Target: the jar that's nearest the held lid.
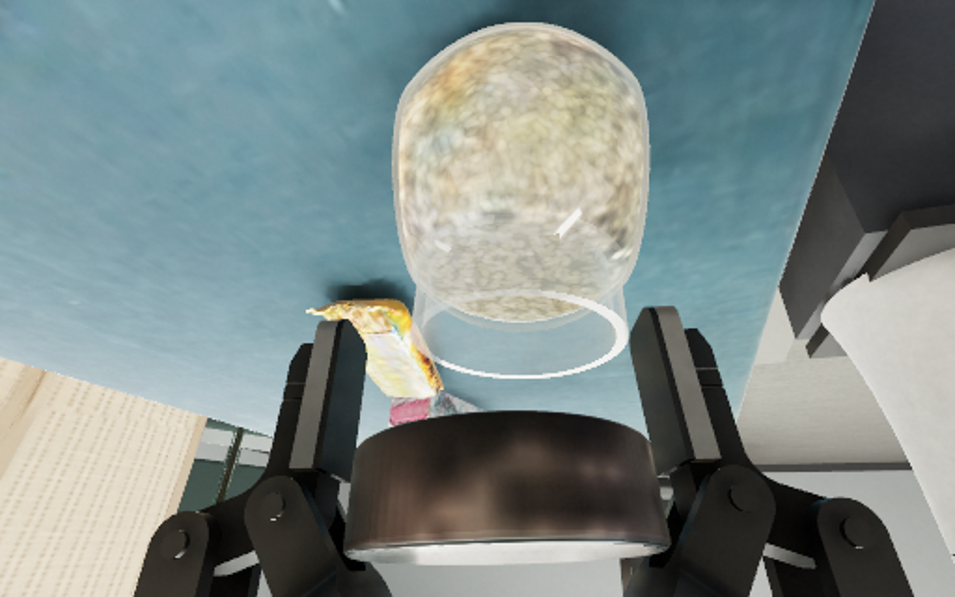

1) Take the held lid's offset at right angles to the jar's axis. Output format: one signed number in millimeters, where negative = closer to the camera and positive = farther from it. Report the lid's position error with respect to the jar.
-9
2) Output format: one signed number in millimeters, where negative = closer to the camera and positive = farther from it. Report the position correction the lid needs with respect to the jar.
9
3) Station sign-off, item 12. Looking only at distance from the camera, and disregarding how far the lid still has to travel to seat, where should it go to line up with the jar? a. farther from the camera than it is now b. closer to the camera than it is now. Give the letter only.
a
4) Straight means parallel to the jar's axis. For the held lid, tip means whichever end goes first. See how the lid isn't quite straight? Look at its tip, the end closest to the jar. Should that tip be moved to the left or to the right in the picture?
Right
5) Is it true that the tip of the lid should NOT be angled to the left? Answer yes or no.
yes
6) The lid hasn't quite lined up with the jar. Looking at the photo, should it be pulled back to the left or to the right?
It should be pulled back to the right.
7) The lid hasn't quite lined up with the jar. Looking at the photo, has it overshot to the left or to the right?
It has overshot to the left.
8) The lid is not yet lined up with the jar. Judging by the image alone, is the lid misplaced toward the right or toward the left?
Toward the left
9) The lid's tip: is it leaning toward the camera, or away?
away
